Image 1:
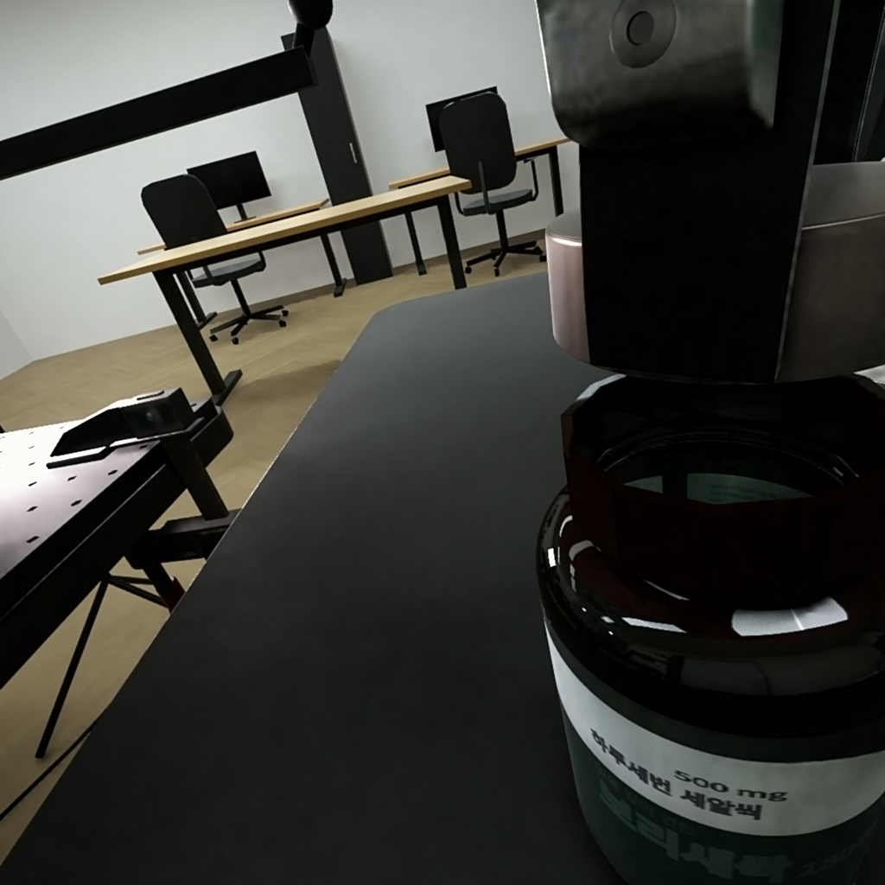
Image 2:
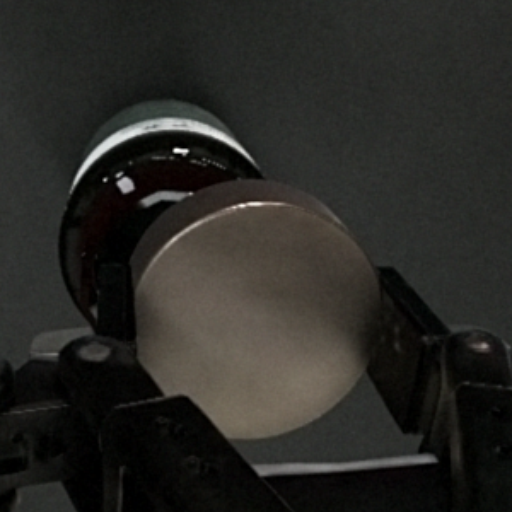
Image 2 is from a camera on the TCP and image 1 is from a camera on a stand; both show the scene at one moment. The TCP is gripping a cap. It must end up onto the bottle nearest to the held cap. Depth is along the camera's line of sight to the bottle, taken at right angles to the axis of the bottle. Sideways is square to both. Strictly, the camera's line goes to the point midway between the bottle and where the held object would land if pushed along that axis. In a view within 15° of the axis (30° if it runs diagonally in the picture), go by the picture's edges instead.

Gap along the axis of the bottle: 11.1 mm
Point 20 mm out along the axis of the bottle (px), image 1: (719, 288)
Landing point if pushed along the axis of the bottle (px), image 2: (237, 278)
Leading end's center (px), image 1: (721, 315)
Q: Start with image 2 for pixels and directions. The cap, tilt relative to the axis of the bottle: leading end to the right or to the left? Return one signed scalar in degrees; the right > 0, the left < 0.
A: -1.2
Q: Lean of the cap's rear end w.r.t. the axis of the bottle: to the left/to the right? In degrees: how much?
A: Right, 1.2°
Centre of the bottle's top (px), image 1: (715, 414)
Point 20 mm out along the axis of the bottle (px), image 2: (184, 321)
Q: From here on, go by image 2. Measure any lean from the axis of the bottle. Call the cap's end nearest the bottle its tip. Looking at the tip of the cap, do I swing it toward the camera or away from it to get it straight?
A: Away
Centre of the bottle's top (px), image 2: (179, 288)
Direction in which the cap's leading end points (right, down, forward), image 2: [0.00, -0.23, 0.97]
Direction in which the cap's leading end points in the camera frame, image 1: [0.17, 0.86, 0.49]
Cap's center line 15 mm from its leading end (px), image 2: (255, 324)
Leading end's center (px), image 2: (243, 295)
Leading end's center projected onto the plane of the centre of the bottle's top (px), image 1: (718, 375)
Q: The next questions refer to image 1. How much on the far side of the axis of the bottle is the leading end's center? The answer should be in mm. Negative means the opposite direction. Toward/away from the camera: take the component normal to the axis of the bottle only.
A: 14.0
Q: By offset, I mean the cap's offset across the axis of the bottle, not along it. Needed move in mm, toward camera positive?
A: 14.0 mm
